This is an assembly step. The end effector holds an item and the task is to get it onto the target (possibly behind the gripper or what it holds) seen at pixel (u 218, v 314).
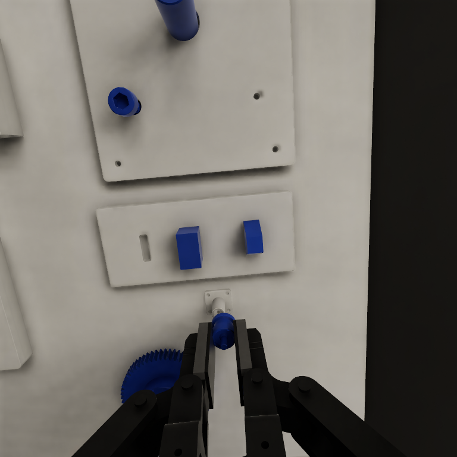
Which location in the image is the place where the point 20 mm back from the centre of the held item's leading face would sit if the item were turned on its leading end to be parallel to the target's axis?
(224, 344)

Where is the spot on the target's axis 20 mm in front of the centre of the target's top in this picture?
(218, 332)

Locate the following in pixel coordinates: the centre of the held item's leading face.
(223, 323)

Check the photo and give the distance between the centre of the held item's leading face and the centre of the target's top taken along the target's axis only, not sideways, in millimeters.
10.9 mm

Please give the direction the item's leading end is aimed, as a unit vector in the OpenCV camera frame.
[-0.02, -0.26, 0.97]

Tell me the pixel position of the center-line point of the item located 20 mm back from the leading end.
(223, 344)
